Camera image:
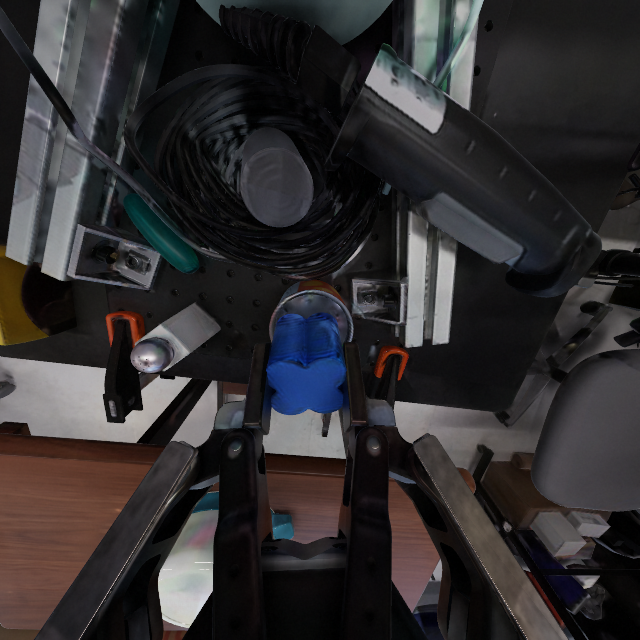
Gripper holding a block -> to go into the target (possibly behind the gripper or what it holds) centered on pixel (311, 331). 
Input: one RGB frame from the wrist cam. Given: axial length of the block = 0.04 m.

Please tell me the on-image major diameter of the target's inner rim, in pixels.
75
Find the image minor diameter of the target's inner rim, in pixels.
70
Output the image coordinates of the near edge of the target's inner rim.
[311, 294]
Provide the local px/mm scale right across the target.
1.3
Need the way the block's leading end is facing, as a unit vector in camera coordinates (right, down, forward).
[-0.04, -0.52, 0.85]
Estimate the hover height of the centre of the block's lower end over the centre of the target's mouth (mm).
34
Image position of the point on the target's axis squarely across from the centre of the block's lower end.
[312, 351]
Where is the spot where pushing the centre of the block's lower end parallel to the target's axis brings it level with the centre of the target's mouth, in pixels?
[308, 320]
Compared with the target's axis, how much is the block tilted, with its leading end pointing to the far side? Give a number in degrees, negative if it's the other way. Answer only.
-12
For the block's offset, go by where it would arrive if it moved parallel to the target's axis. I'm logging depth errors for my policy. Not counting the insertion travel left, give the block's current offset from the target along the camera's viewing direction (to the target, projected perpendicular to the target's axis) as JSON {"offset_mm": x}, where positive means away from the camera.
{"offset_mm": -9}
